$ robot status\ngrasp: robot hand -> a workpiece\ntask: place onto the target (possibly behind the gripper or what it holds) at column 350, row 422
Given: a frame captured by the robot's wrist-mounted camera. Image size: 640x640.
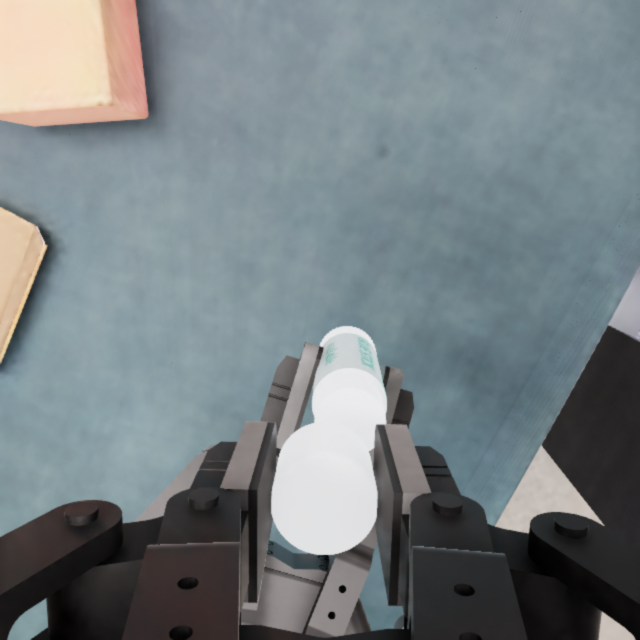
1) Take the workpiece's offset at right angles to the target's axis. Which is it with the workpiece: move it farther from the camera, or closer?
Move it closer to the camera, 3.6 mm.

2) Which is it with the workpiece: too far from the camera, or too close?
Too far from the camera, 3.6 mm.

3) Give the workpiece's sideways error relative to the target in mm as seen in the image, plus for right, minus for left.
-6.8 mm

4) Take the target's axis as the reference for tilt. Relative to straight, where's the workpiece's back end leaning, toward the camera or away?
It's leaning toward the camera.
